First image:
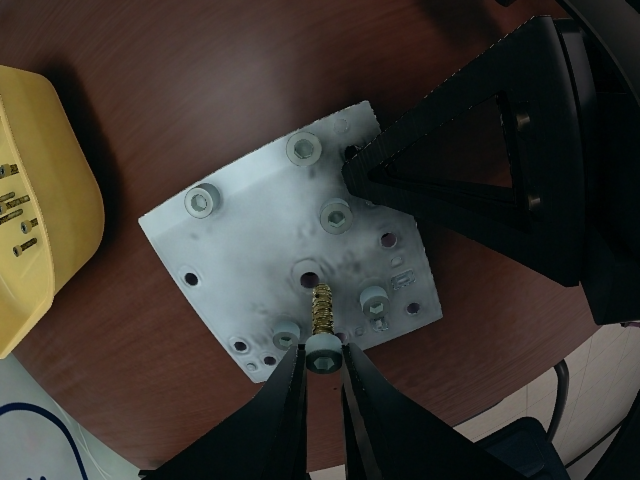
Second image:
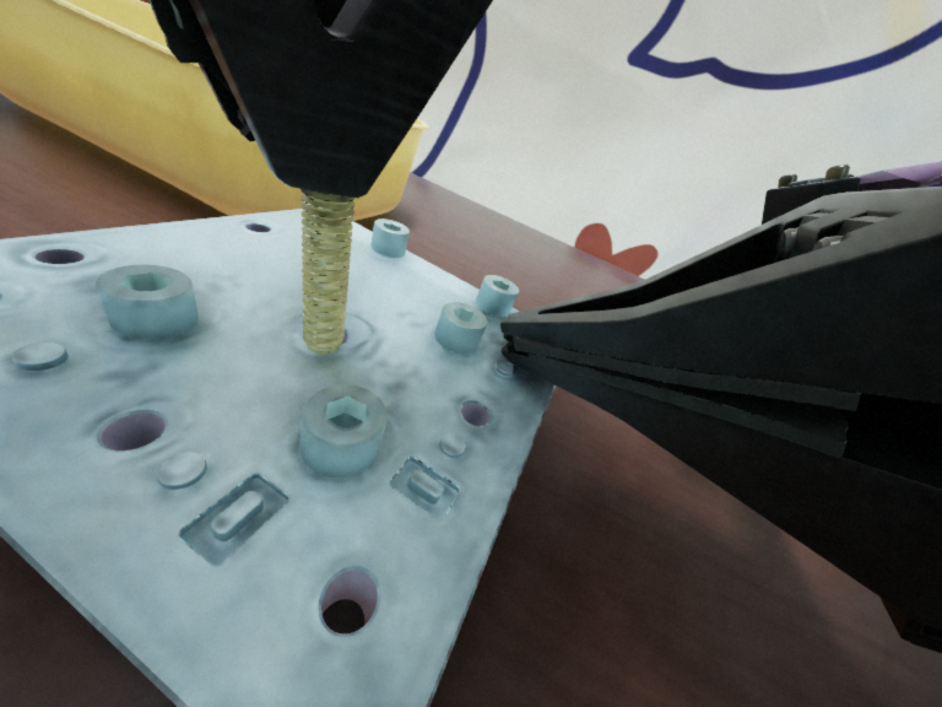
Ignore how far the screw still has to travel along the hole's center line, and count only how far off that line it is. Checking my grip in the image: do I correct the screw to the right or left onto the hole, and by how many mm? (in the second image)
Right, 0.8 mm

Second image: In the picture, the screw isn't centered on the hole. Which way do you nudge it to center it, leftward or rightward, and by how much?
Rightward, 0.8 mm

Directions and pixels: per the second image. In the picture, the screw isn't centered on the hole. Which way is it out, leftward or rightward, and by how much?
Leftward, 0.8 mm

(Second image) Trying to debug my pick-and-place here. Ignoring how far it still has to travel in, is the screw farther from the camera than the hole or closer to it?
Closer

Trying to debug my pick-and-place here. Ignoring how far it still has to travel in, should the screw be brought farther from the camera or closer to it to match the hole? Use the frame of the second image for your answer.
Farther

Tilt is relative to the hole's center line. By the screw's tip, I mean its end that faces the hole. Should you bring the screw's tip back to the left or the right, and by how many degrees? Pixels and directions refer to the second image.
The left, 2°
